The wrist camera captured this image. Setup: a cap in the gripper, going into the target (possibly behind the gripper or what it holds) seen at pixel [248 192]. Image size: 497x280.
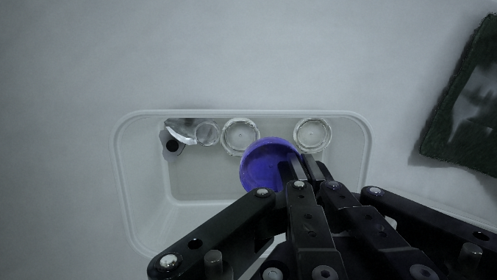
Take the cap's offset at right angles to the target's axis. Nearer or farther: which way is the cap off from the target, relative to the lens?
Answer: Nearer
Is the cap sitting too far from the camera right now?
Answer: No
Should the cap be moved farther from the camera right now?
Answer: Yes
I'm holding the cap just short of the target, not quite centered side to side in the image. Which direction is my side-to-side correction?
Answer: Leftward.
